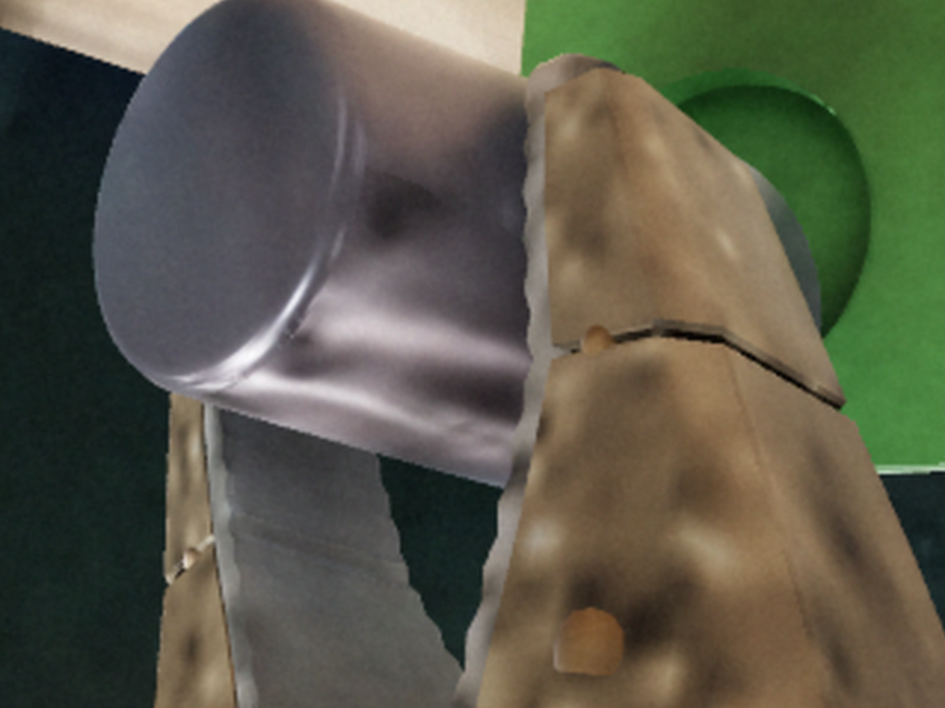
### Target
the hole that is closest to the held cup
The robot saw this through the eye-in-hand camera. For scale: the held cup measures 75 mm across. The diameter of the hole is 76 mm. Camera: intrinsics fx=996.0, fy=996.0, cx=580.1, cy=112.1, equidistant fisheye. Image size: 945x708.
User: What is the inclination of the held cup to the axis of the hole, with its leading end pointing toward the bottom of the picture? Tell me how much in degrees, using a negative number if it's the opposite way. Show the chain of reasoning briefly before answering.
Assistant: Leading end at (637, 324)
50 mm back along its center line: (477, 275)
If it were straight, that would be at (476, 272)
The difference has a component of 1.7 px toward the bottom of the picture
At about 6.53 px/mm, that's 1.7 / 6.53 = 0.3 mm
Its back end leans asin(0.3 / 50) = 0° that way
Final answer: 0

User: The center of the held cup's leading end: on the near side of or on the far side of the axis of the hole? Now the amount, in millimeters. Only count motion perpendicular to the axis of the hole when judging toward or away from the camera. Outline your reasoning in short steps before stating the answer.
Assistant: Leading end at (637, 324), hole at (706, 228)
Gap along the axis ≈ 27.8 mm
Pushed straight in, it lands at (699, 344)
Its miss has a component of 40.3 px to the near side
Scale that way ≈ 4.01 px/mm
Offset = 40.3 / 4.01 = 10.0 mm
Final answer: 10.0 mm to the near side

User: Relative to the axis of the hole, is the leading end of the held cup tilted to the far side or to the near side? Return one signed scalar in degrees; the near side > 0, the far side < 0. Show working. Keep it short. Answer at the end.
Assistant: If it were straight, the held cup would be seen about 31° from end-on
It's seen about 30° from end-on
Its back end leans 31 - 30 = 1° to the near side, so its leading end points to the far side
Final answer: -1
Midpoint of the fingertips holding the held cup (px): (427, 229)
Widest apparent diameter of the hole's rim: 339 px
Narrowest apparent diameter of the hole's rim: 294 px
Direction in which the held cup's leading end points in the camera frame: [0.53, 0.32, 0.78]
